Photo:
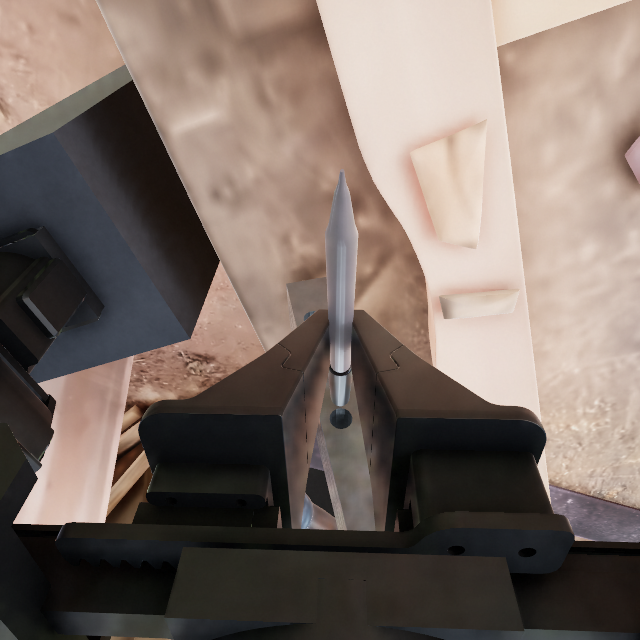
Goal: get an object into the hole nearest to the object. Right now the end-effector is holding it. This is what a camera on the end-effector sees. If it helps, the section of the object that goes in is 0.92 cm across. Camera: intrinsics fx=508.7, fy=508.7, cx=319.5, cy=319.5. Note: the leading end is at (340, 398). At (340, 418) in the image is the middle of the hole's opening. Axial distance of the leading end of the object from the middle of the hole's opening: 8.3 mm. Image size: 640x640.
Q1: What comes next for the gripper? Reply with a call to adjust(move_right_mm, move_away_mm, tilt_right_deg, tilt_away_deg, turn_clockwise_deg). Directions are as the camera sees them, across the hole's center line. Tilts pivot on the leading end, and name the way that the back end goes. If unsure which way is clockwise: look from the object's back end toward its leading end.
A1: adjust(0.7, -5.7, 0, 13, 0)
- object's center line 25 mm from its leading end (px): (340, 379)
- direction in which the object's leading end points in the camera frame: [0.03, 0.44, 0.90]
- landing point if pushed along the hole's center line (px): (339, 407)
